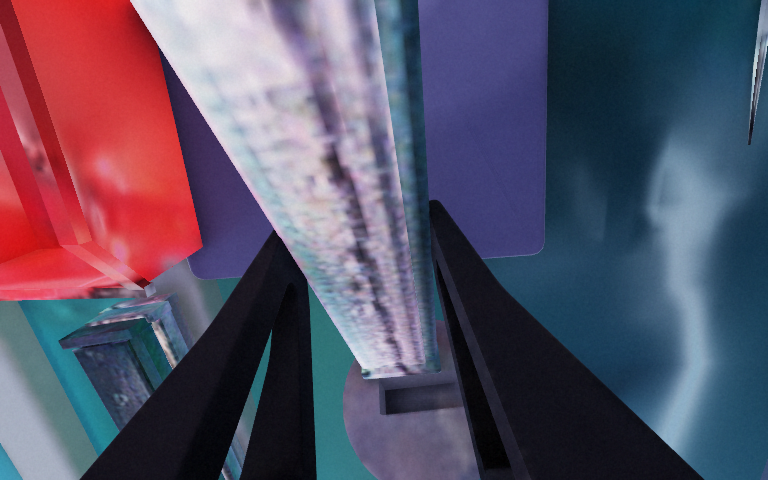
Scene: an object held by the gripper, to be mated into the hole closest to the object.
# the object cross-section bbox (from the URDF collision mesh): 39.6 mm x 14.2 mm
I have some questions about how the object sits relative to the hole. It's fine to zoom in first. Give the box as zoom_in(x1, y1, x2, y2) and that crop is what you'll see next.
zoom_in(280, 100, 620, 440)
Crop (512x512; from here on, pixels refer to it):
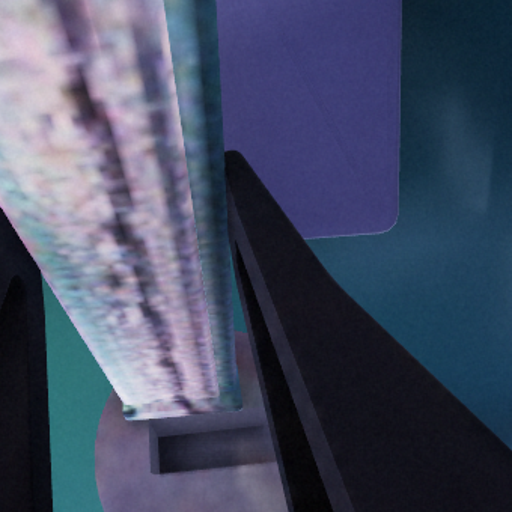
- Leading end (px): (182, 395)
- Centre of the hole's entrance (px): (213, 439)
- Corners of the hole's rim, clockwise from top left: (148, 420), (273, 405), (285, 461), (150, 475)
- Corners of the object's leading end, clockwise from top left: (126, 380), (236, 369), (243, 411), (126, 421)
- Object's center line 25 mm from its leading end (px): (173, 368)
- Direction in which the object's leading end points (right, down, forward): [0.15, 0.63, 0.76]
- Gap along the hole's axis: 0.0012 m
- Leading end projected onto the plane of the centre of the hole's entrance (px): (182, 396)
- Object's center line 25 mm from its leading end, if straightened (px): (171, 364)
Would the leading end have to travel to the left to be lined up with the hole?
No
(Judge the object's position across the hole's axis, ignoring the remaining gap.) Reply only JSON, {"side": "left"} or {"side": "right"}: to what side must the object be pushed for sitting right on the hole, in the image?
{"side": "right"}
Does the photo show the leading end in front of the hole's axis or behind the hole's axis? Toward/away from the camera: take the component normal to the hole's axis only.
Behind
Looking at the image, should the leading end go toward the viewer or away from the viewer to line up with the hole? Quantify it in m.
Toward, 0.0165 m
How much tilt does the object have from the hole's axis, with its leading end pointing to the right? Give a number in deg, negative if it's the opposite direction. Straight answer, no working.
-0.9
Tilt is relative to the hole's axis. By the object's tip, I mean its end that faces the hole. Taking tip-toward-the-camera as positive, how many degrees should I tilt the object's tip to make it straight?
3.4 degrees
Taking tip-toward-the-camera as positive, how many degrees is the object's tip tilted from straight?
-3.4 degrees
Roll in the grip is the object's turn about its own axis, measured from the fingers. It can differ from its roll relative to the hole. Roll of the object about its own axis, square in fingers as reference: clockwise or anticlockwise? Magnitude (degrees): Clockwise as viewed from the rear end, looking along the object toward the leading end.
Clockwise, 2.2°
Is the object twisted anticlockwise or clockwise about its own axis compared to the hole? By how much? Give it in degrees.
Clockwise, 1.2°
